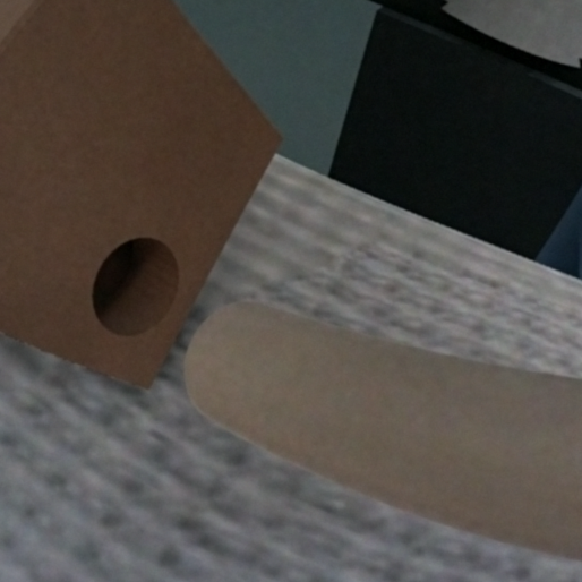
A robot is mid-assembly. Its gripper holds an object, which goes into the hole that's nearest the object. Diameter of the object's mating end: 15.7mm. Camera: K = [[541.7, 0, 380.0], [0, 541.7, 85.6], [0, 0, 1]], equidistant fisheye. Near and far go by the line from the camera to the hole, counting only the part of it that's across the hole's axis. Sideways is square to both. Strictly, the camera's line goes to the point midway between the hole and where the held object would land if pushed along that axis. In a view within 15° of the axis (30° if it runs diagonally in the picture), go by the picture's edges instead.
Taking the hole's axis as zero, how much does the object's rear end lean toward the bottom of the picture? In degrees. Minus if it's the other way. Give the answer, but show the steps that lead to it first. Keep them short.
Leading end at (227, 357)
30 mm back along its center line: (465, 443)
If it were straight, that would be at (466, 468)
The difference has a component of 23.1 px toward the top of the picture
At about 10.58 px/mm, that's 23.1 / 10.58 = 2.2 mm
Its rear end leans asin(2.2 / 30) = 4° that way, so its leading end points toward the bottom of the picture
Final answer: -4
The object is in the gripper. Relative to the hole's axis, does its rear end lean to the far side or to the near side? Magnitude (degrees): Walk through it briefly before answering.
If it were straight, the object would be seen about 54° from end-on
It's seen about 46° from end-on
Its rear end leans 54 - 46 = 8° to the near side, so its leading end points to the far side
Final answer: near side, 8 deg
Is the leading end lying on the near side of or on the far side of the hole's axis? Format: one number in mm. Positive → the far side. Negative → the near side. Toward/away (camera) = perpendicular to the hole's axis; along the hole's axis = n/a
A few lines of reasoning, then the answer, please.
Leading end at (227, 357), hole at (137, 288)
Gap along the axis ≈ 25.3 mm
Pushed straight in, it lands at (109, 282)
Its miss has a component of 27.4 px to the near side
Scale that way ≈ 5.02 px/mm
Offset = 27.4 / 5.02 = 5.5 mm
Final answer: -5.5
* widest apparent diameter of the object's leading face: 119 px
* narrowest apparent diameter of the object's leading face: 89 px
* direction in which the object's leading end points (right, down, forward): [-0.84, 0.02, 0.54]
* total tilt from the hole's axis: 8 deg
